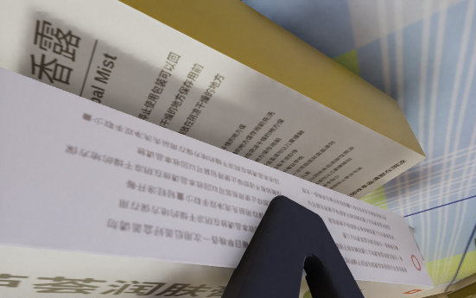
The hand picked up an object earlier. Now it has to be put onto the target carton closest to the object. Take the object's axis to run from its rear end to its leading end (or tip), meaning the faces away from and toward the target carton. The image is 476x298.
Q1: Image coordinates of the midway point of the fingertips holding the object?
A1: (256, 237)
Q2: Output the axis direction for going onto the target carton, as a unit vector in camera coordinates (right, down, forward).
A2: [-0.15, -0.82, 0.55]
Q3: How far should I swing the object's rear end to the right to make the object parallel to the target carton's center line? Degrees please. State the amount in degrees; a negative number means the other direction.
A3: -0.6
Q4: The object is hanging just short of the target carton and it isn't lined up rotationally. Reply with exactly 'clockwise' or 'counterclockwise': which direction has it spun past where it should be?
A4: clockwise
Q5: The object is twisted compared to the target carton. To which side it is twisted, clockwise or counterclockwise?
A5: Clockwise
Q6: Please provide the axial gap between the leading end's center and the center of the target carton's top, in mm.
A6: 17.3
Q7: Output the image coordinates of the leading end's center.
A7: (244, 202)
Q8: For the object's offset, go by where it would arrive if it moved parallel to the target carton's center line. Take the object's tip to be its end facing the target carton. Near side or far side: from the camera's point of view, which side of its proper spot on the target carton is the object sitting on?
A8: Far side
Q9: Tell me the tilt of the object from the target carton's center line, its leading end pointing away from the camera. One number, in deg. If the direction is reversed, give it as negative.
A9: 0.3
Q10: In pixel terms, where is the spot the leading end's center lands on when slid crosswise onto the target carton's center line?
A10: (228, 198)
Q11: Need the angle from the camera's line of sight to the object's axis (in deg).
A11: 60.9
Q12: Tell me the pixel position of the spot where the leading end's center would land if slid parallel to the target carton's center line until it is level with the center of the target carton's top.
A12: (239, 156)
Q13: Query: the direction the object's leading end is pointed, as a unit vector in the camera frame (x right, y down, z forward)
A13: [-0.16, -0.82, 0.56]
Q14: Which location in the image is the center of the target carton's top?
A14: (225, 151)
